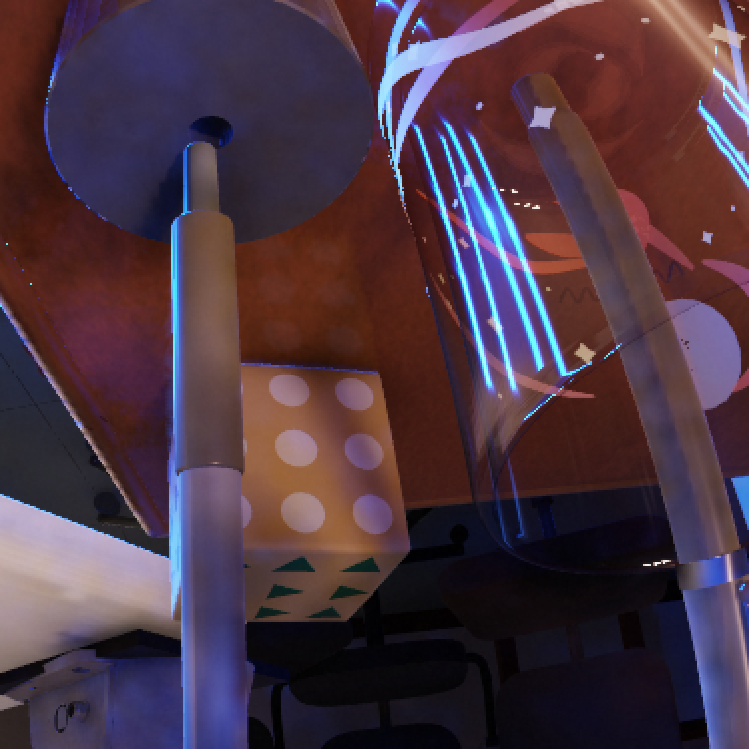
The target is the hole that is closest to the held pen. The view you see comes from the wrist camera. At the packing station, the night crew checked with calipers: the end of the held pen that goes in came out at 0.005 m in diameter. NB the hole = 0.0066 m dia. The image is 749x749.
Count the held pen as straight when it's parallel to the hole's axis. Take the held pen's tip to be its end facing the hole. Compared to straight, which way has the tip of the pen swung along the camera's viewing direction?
Toward the camera
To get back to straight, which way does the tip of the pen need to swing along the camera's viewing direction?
Away from the camera
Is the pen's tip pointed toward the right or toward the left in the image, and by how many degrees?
Toward the right, 2°
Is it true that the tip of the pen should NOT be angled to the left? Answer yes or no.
no
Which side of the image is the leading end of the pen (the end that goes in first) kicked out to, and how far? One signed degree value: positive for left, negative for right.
-2°
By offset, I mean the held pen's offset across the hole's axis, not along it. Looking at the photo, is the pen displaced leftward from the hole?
Yes
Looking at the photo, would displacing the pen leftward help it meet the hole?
No
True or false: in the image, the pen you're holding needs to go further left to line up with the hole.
False
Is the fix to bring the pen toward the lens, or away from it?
Toward the lens, 2.5 mm.
